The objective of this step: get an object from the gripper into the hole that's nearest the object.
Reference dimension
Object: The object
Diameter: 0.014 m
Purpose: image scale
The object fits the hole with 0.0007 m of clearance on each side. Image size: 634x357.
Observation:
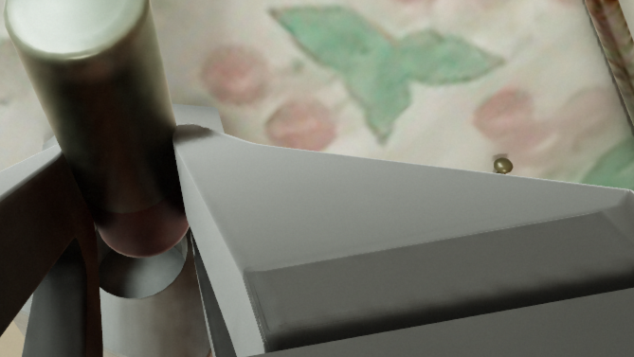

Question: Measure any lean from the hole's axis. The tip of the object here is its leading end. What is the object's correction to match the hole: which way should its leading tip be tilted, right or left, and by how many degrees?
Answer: Left, 3 degrees
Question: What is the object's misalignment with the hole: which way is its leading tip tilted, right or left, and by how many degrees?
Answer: Right, 3 degrees
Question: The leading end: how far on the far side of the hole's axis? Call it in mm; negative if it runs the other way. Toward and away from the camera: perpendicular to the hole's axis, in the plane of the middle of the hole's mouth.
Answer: 2.2
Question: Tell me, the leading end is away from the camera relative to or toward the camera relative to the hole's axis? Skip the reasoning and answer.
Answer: Away
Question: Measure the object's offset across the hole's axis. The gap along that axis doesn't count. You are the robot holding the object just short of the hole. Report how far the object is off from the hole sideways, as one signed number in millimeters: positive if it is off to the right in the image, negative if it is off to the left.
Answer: +2.5 mm
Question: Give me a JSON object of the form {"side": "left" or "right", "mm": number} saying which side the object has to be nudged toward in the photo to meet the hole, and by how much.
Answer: {"side": "left", "mm": 2.5}
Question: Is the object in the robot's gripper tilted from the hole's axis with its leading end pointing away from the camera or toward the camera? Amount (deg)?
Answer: Toward, 1°
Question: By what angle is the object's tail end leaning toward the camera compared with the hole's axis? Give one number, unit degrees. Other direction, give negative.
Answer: -1
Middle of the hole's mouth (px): (135, 247)
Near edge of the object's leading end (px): (154, 259)
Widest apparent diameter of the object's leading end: 93 px
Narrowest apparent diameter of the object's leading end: 83 px
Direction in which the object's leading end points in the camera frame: [0.09, 0.54, 0.83]
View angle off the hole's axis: 23°
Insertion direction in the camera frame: [0.03, 0.54, 0.84]
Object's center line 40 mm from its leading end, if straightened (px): (116, 57)
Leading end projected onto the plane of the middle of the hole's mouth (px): (148, 230)
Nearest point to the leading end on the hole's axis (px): (132, 234)
